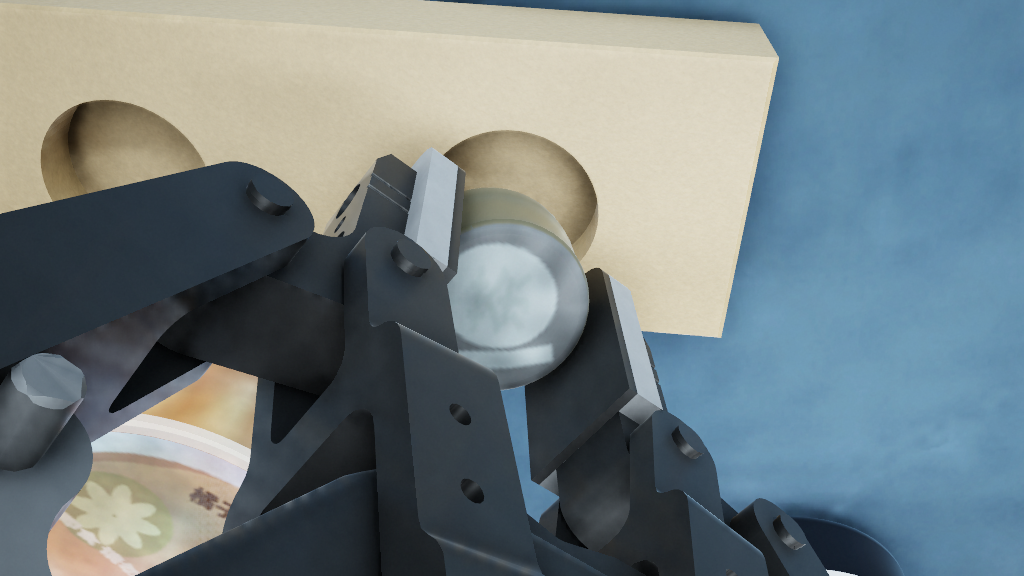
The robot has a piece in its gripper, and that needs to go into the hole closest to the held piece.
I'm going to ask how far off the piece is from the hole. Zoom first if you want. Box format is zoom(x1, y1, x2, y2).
zoom(350, 70, 700, 420)
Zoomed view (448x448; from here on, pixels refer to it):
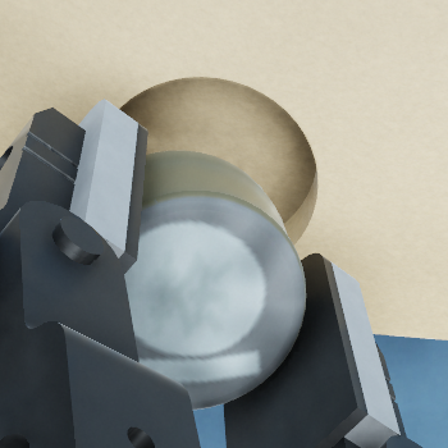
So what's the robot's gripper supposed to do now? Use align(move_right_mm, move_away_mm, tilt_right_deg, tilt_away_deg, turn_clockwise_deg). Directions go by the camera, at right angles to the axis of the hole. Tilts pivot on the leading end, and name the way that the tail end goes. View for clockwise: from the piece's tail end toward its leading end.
align(2.2, -1.0, -12, 12, 0)
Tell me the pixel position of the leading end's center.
(174, 258)
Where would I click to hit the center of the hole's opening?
(203, 184)
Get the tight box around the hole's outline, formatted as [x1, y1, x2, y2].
[91, 77, 317, 281]
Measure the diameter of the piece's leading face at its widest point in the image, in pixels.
225 px
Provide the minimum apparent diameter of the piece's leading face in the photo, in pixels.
208 px
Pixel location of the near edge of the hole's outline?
(224, 79)
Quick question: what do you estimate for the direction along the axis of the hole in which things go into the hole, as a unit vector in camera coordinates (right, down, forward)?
[0.08, -0.52, 0.85]
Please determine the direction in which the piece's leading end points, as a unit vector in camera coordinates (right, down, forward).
[-0.16, -0.36, 0.92]
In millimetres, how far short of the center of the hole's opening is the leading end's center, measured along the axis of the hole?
21.7 mm
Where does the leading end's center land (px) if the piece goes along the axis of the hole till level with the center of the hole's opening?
(188, 187)
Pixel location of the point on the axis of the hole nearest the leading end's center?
(190, 255)
